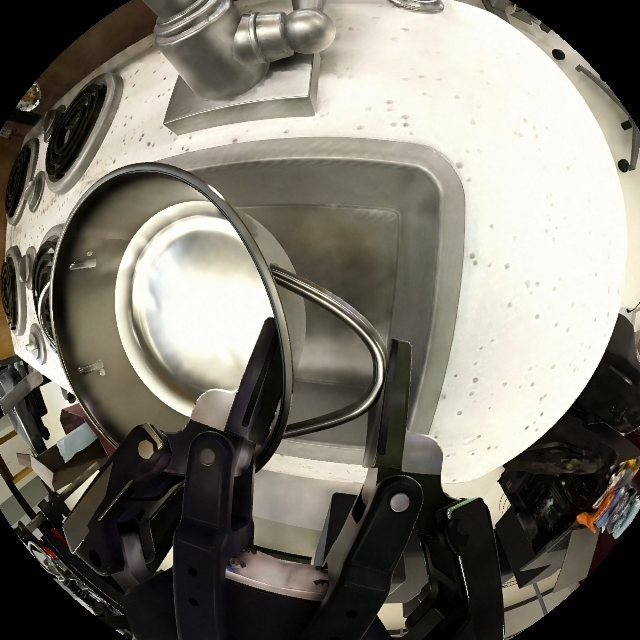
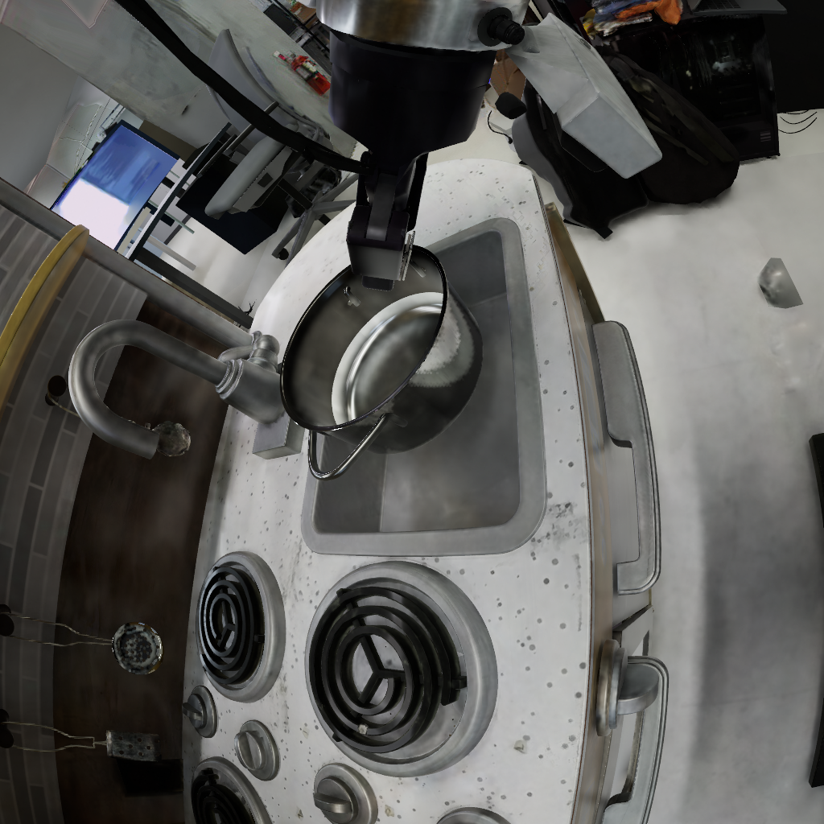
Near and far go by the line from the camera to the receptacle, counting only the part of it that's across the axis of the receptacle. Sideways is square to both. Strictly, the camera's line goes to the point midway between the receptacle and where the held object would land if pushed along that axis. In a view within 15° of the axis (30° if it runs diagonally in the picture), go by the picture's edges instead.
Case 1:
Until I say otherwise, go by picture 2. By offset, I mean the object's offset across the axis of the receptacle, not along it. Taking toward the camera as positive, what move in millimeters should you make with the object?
-8.9 mm
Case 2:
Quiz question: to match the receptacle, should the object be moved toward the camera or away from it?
Away from it
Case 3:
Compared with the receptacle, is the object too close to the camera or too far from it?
Too close
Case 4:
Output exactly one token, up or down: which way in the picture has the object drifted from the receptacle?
down
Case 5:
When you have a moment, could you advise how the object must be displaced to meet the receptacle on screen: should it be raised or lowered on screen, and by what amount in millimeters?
Raised, 1.8 mm
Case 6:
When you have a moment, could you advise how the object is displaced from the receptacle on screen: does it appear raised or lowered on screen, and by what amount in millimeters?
Lowered, 1.8 mm
